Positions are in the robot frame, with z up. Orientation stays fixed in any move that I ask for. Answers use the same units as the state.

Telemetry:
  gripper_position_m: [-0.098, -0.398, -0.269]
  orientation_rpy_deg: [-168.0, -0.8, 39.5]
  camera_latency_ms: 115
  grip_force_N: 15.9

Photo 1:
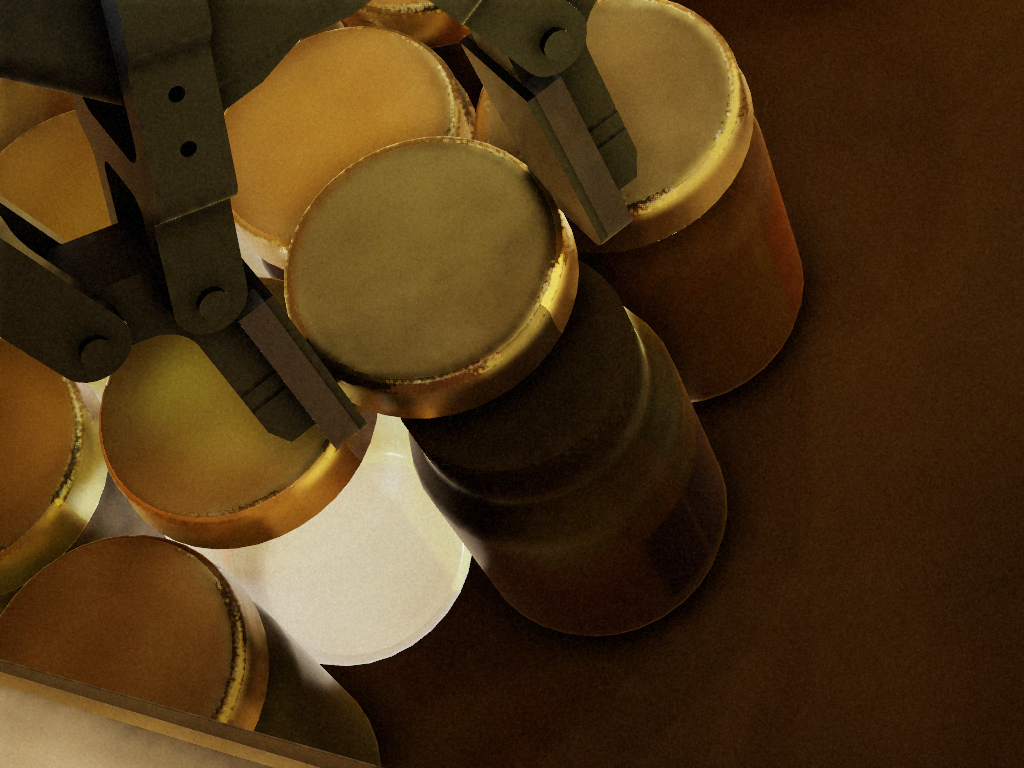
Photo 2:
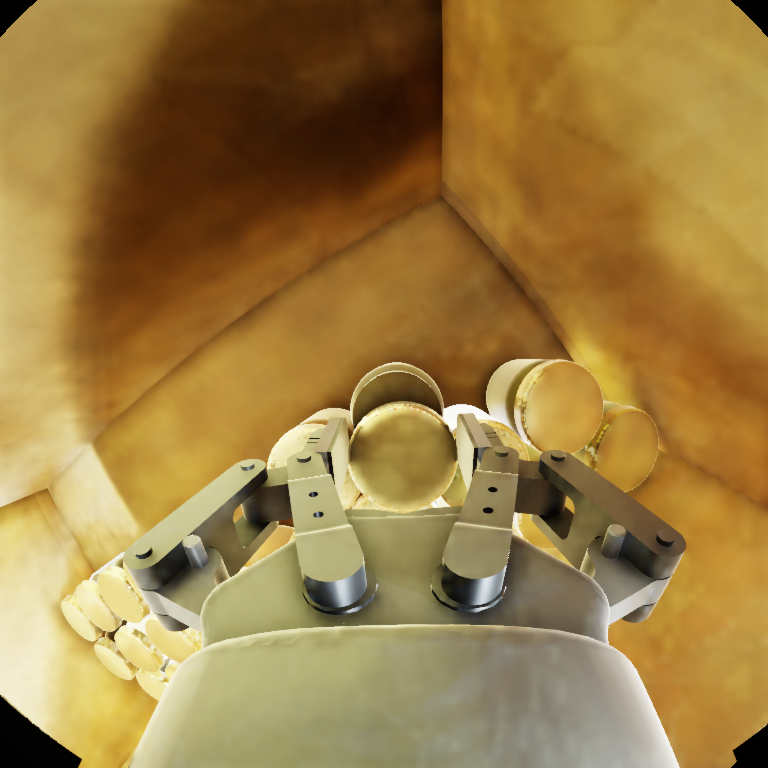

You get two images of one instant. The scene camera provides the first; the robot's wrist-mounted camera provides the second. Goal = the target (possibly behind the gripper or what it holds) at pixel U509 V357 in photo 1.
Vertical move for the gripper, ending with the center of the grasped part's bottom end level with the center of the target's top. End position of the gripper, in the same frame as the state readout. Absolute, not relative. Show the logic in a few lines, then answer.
Now at [-0.098, -0.398, -0.269]
Move by [0.000, 0.000, -0.006]
x: -0.098 + 0.000 = -0.098
y: -0.398 + 0.000 = -0.398
z: -0.269 - 0.006 = -0.275
So: [-0.098, -0.398, -0.275]

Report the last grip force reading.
15.9 N
